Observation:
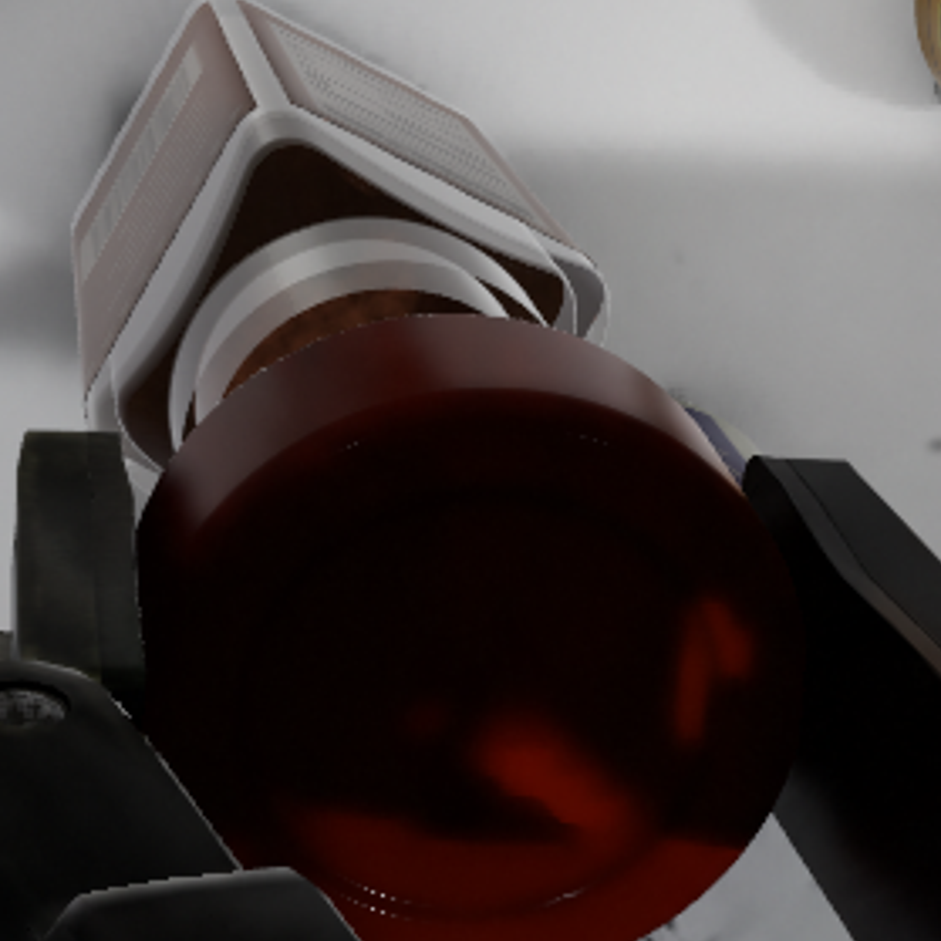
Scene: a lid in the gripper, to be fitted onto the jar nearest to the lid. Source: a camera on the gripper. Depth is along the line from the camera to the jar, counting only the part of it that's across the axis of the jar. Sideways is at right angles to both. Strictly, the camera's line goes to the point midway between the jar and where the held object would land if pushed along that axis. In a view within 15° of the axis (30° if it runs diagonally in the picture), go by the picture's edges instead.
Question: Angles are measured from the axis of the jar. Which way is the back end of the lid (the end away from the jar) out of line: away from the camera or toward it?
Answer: Away from the camera
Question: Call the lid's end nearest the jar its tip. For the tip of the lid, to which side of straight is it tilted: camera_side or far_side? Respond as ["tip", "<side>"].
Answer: ["tip", "camera_side"]
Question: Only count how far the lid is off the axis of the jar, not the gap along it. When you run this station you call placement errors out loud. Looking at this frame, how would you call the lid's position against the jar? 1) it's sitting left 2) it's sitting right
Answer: 1
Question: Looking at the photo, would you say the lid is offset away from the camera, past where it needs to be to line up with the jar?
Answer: No
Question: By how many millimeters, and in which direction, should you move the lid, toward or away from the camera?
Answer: 9.1 mm away from the camera
